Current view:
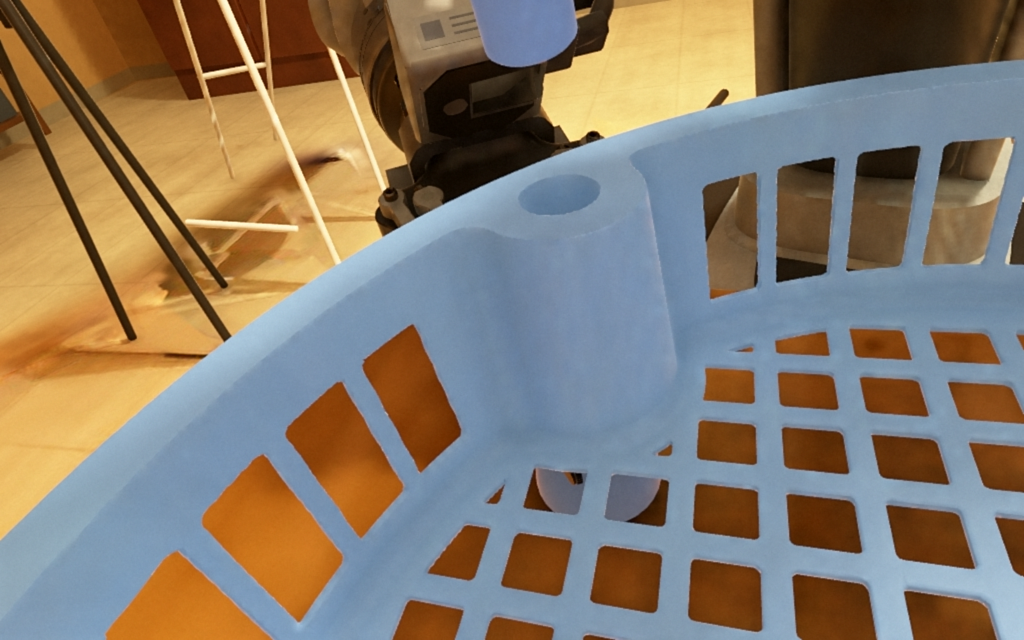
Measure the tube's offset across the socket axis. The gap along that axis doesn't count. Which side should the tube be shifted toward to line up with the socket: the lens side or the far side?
the far side
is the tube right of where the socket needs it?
no
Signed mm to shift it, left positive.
-1 mm
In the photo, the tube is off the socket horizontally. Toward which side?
The left side
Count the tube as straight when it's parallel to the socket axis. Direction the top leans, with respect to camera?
Toward the camera.
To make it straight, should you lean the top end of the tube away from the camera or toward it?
away
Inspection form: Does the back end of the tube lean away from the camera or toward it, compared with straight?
The back end leans 13° toward the camera.
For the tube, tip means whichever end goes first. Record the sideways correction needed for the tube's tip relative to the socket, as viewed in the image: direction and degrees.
Left, 4°
